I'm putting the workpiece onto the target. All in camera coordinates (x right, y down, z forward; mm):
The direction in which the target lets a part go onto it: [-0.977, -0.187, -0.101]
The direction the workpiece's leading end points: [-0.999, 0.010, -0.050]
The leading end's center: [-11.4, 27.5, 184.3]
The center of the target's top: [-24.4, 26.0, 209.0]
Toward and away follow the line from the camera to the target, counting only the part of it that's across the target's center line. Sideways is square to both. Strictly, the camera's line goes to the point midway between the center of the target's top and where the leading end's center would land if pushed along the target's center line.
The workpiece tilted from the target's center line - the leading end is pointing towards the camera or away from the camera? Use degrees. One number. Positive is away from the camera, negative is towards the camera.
4.6

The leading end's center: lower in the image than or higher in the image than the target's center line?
lower

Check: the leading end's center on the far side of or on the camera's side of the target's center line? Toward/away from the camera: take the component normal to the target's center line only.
camera's side

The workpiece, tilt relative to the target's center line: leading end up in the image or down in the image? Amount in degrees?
down, 10.9°
